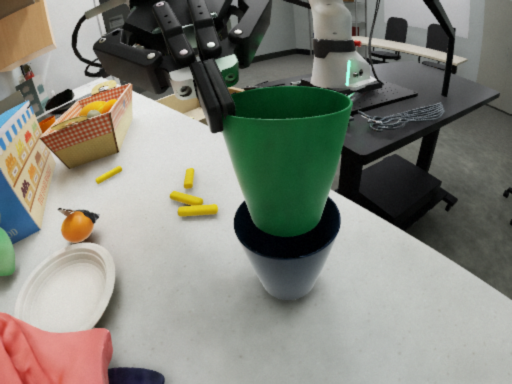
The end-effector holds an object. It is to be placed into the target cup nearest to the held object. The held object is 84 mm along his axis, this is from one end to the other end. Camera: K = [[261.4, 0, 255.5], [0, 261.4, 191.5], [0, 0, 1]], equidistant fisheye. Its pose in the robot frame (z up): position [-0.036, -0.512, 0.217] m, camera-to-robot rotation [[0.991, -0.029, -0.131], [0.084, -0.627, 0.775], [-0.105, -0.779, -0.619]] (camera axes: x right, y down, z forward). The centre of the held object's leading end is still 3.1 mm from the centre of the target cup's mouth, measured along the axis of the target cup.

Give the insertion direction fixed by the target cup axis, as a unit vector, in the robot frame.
[0.00, 0.00, -1.00]
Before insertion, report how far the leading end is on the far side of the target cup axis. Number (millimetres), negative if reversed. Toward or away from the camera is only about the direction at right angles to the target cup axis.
0
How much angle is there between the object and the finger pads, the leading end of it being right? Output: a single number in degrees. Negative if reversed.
-7
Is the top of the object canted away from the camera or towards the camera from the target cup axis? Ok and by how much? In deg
5° away
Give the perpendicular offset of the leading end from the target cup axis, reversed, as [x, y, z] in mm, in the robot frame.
[0.6, -0.4, 0.0]
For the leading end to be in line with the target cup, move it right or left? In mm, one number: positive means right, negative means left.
1
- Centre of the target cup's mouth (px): [287, 216]
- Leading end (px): [286, 212]
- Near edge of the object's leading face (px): [287, 237]
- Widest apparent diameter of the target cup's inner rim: 103 px
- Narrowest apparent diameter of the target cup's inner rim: 72 px
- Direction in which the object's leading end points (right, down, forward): [0.08, 0.83, 0.56]
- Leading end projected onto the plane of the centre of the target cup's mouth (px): [286, 215]
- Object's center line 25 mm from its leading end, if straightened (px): [285, 185]
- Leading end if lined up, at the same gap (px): [286, 213]
